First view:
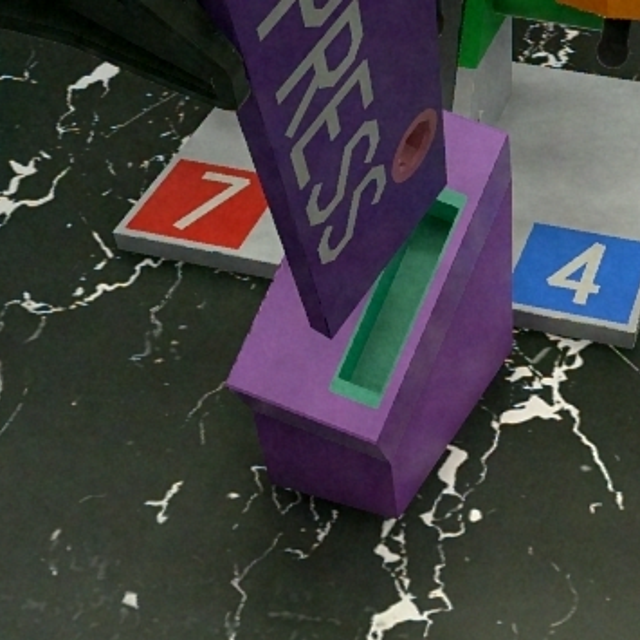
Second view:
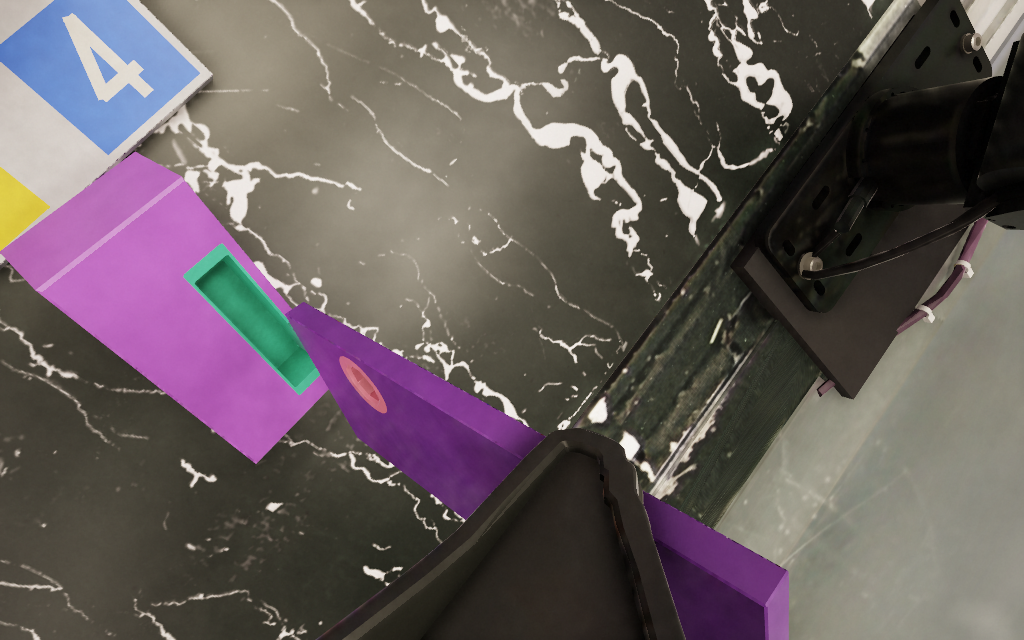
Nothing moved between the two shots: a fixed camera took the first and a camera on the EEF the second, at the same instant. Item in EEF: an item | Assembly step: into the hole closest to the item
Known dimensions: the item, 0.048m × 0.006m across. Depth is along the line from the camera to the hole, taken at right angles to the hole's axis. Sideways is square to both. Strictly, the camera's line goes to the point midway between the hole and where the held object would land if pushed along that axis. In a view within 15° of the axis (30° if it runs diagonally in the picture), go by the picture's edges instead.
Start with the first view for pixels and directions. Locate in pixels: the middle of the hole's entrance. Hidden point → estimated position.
[399, 291]

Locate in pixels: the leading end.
[380, 253]

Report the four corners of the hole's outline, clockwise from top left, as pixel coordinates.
[418, 192], [459, 208], [380, 394], [337, 377]

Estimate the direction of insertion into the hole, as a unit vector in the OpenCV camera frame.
[0.00, 0.19, 0.98]

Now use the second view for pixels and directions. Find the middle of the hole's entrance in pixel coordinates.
[264, 327]

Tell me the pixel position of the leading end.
[332, 374]

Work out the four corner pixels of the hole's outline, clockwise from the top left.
[193, 283], [227, 254], [321, 362], [295, 387]

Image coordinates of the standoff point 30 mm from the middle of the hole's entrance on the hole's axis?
[320, 366]

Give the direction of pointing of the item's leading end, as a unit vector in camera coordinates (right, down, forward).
[-0.69, -0.28, 0.67]

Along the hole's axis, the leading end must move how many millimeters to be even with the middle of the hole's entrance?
33.6 mm

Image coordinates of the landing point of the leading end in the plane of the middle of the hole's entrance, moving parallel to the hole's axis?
[269, 329]

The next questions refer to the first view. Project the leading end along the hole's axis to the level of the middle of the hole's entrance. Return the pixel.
[398, 298]

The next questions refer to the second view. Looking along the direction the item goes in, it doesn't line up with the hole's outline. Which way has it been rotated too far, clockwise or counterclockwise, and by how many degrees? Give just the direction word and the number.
clockwise 10

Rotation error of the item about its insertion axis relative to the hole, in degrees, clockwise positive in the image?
+10

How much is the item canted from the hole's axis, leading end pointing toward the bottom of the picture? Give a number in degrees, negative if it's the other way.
1

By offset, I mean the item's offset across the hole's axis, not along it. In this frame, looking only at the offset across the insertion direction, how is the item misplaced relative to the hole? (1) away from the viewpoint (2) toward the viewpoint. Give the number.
1

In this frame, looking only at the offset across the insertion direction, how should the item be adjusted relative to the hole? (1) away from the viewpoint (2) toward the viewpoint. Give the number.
2

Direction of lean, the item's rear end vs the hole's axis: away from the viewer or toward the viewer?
toward
